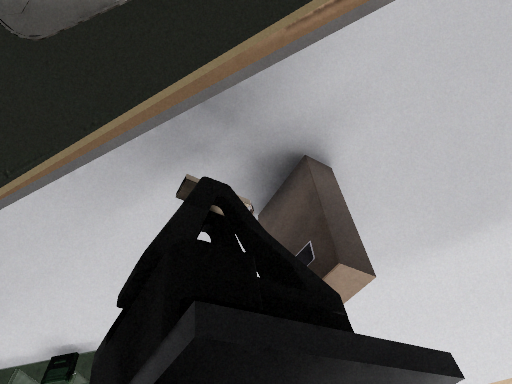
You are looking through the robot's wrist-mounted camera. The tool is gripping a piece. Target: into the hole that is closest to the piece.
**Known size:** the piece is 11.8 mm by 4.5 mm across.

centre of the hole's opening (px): [300, 261]
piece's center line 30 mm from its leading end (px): [196, 191]
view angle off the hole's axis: 58 degrees
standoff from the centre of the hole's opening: 26.7 mm
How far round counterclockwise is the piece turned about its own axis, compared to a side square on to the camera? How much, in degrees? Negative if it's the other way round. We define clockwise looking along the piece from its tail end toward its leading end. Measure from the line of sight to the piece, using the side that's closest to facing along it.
-32
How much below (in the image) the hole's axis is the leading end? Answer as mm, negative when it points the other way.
-13.2
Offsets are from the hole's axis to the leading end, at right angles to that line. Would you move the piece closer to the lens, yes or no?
Yes
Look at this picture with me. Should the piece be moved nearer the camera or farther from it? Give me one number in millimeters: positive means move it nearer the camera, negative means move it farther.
+14.8 mm
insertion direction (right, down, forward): [0.86, 0.36, 0.36]
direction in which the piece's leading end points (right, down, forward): [0.85, 0.37, 0.37]
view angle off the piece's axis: 68 degrees
